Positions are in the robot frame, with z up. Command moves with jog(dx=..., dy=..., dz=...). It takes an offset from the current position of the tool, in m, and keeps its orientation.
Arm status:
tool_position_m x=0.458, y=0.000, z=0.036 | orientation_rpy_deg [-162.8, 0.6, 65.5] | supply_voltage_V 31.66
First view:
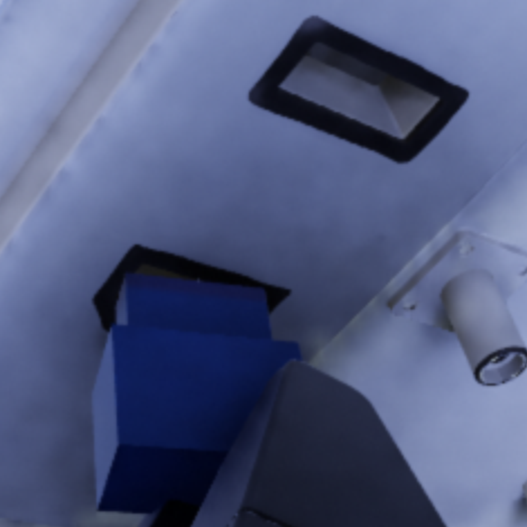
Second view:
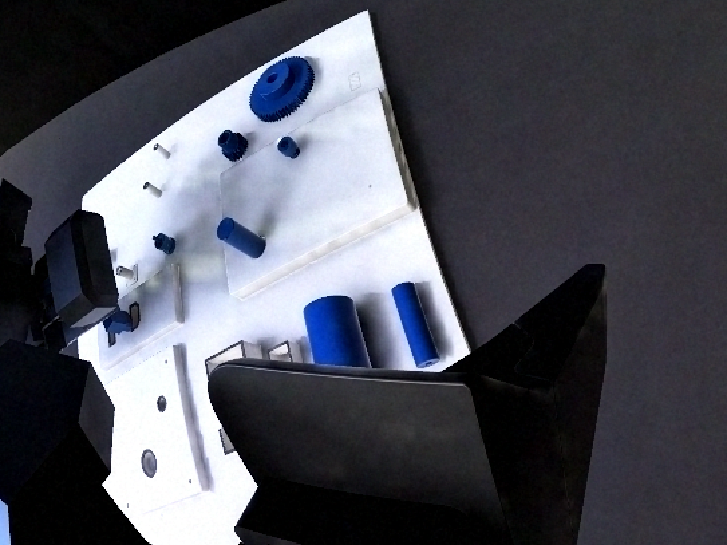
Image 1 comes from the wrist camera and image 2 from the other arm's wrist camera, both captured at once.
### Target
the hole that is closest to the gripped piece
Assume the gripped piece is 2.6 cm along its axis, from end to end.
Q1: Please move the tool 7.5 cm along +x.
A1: jog(dx=0.075, dy=0.000, dz=0.000)
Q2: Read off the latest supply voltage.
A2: 31.66 V
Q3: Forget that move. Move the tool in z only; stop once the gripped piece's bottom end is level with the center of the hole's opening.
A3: jog(dx=0.000, dy=0.000, dz=-0.005)
